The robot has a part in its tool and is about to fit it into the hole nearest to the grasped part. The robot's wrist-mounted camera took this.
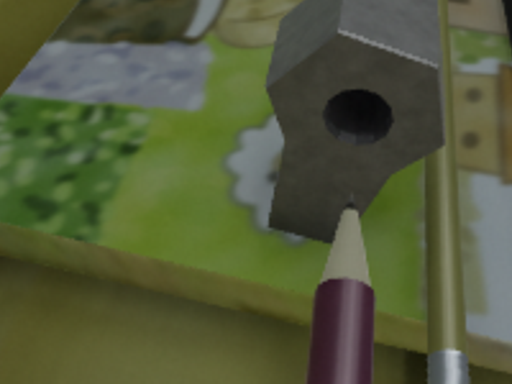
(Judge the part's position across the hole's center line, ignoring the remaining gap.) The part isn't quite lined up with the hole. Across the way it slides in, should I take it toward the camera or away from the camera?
away
